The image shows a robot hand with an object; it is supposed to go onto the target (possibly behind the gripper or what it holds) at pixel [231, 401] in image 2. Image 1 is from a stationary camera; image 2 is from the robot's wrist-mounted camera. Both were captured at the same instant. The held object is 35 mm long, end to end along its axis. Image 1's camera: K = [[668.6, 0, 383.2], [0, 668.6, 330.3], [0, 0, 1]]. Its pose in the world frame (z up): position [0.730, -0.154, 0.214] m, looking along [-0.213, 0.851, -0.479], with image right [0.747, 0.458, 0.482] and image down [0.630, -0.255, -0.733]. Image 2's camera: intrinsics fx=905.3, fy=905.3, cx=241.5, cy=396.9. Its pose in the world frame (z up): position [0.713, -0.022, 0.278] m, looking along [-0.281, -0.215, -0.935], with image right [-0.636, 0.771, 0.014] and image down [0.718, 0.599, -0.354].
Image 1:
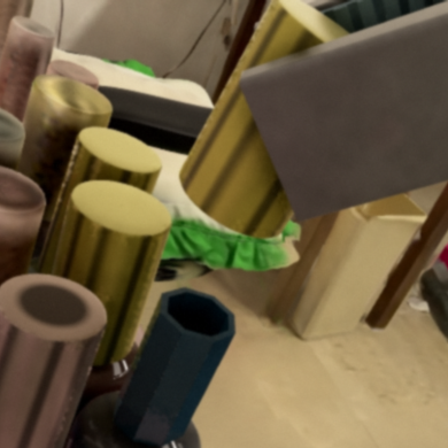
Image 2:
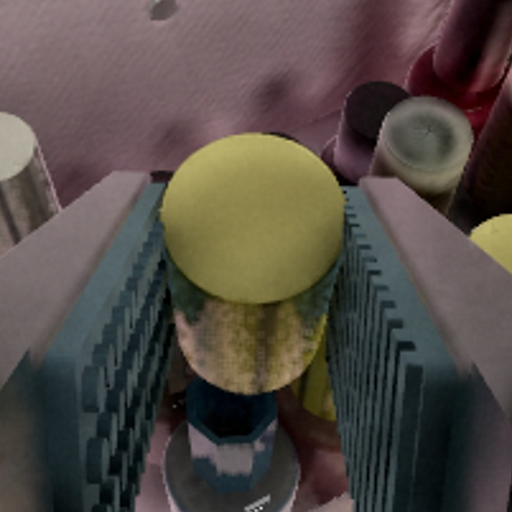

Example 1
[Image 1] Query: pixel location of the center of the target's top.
(199, 313)
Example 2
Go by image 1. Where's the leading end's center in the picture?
(232, 202)
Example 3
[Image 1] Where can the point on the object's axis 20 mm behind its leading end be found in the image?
(286, 110)
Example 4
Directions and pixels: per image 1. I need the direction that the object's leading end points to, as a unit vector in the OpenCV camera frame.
[-0.56, 0.70, 0.45]
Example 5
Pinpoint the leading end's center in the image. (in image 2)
(249, 325)
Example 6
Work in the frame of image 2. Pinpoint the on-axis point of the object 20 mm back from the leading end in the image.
(251, 270)
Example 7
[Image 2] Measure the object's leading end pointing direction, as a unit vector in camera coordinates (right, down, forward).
[-0.01, 0.26, 0.96]
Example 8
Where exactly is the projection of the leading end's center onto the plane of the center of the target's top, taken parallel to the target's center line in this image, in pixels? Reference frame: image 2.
(246, 386)
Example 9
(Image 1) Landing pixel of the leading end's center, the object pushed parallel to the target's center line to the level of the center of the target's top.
(186, 301)
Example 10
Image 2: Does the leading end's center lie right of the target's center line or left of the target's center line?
Right
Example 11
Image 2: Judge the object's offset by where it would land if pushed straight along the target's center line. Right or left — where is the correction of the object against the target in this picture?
Left
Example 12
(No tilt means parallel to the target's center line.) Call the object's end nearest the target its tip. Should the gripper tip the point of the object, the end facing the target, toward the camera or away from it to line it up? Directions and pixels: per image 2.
Toward the camera
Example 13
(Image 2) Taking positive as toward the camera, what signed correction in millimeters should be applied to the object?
+3 mm
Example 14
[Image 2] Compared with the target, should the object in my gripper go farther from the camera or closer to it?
It should go closer to the camera.
